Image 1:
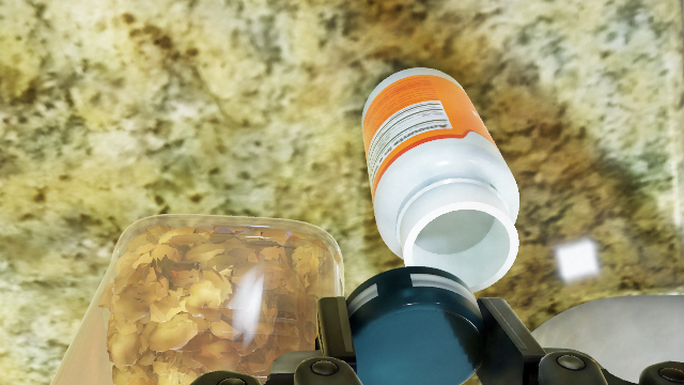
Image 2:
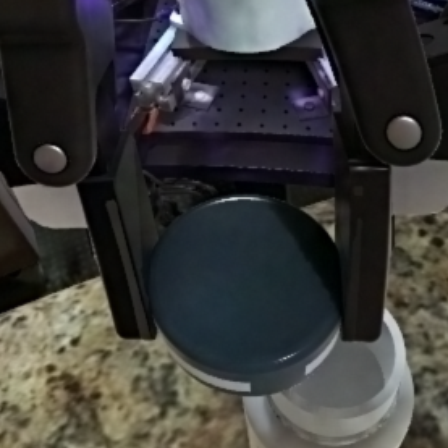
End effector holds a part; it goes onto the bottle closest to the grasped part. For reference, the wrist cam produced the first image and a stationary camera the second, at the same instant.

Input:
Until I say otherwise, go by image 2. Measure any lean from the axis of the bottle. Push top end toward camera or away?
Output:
away

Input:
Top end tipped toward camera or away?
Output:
toward

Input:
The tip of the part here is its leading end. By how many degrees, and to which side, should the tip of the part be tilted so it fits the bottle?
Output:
2° to the right

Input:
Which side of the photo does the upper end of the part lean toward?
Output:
The right.

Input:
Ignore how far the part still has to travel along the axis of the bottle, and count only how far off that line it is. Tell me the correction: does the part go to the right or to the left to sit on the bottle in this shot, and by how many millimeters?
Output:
To the right, 19 millimeters

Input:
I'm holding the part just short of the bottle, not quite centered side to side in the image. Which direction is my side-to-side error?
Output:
Leftward.
